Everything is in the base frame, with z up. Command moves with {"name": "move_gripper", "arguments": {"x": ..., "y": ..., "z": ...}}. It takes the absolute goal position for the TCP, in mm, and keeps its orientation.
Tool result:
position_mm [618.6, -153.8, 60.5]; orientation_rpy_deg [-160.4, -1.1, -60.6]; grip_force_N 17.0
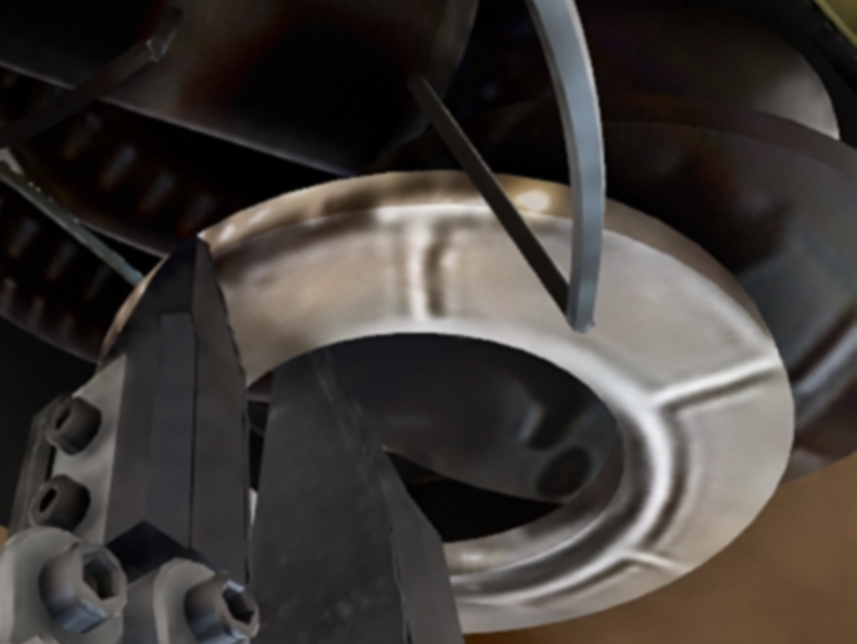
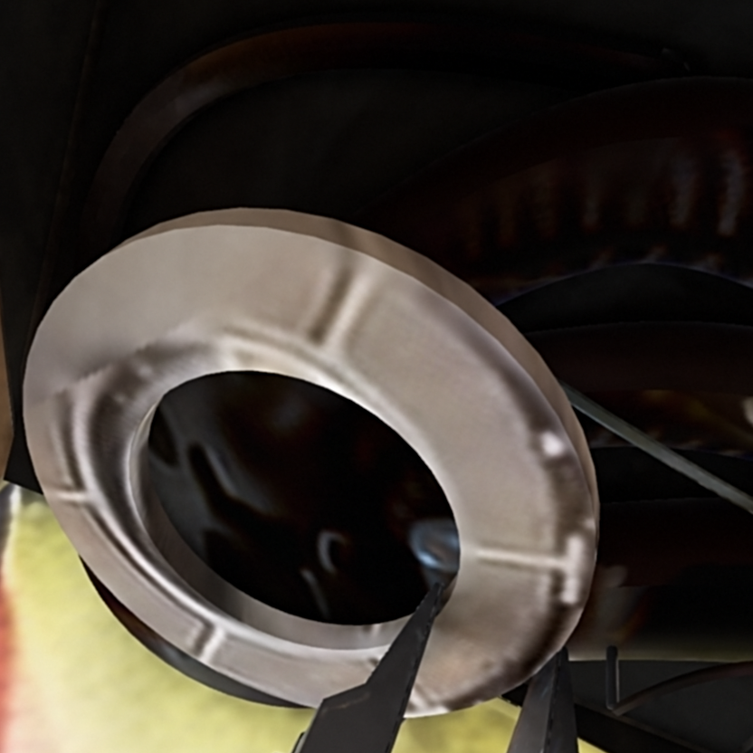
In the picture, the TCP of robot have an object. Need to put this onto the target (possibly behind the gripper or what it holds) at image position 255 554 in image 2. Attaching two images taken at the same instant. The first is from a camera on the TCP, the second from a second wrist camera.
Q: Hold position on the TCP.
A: {"name": "move_gripper", "arguments": {"x": 618.6, "y": -153.8, "z": 60.5}}
